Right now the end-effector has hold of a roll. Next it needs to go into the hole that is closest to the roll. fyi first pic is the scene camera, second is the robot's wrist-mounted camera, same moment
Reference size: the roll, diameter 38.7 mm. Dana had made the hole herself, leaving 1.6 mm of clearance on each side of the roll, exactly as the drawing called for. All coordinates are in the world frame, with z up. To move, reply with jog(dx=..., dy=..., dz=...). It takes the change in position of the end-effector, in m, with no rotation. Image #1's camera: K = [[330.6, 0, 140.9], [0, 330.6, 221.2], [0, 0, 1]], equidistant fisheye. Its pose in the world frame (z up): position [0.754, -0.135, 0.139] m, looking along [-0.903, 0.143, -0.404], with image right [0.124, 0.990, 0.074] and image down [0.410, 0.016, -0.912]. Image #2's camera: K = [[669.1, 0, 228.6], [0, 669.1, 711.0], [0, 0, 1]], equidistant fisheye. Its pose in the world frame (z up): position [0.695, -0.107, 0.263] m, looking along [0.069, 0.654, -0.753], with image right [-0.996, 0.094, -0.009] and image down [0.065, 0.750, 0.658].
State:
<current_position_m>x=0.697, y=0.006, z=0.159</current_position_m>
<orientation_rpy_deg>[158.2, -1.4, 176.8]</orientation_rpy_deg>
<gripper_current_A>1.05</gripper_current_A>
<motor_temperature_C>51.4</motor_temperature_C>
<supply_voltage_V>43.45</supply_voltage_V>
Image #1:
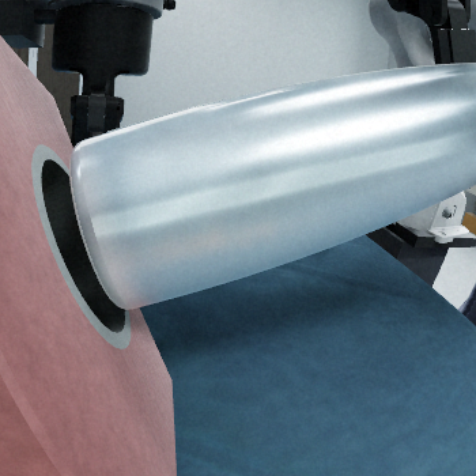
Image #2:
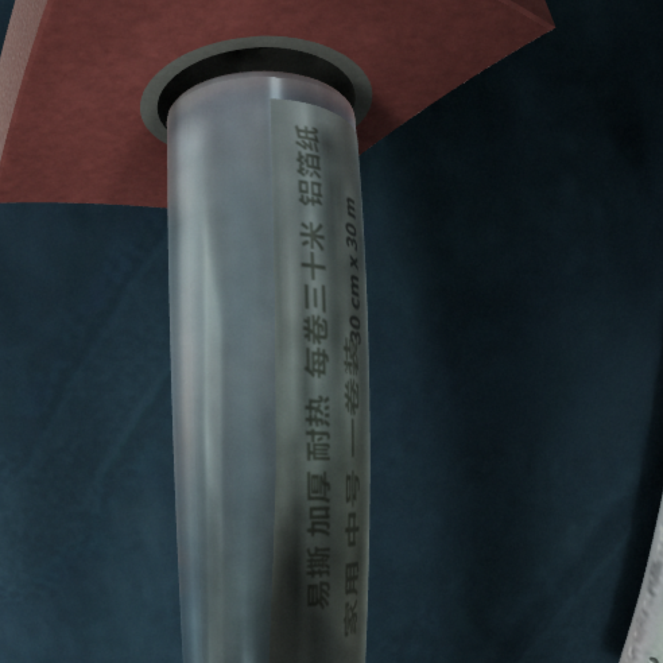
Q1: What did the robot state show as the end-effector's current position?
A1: x=0.697, y=0.006, z=0.159
